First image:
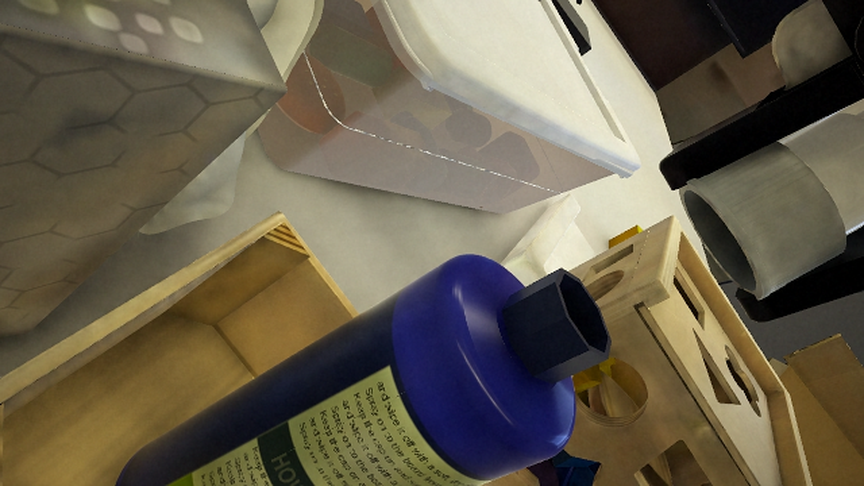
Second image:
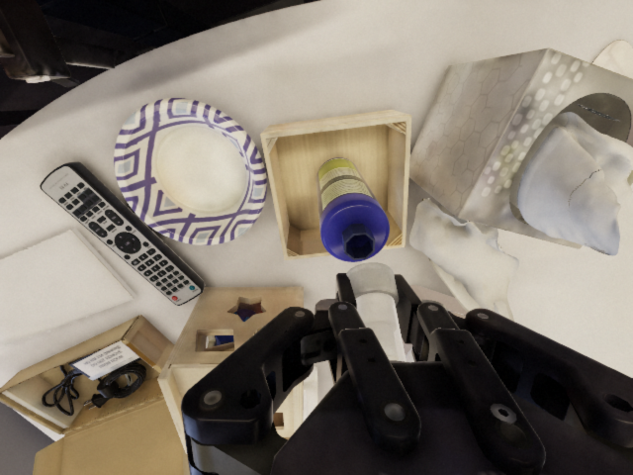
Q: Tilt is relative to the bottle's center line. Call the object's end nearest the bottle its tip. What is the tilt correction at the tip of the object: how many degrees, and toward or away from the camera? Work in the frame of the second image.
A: 18° away from the camera

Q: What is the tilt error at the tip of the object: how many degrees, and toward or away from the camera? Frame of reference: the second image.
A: 18° toward the camera

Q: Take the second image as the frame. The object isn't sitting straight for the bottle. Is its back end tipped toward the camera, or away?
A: Away

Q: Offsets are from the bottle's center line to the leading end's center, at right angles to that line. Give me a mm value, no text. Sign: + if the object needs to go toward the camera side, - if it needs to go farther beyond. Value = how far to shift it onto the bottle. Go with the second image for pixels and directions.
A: 2

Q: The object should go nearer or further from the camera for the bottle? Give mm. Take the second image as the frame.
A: Nearer, 2 mm.

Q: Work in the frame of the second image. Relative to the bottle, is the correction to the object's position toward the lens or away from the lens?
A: Toward the lens

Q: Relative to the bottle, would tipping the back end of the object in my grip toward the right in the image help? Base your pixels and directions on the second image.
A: Yes
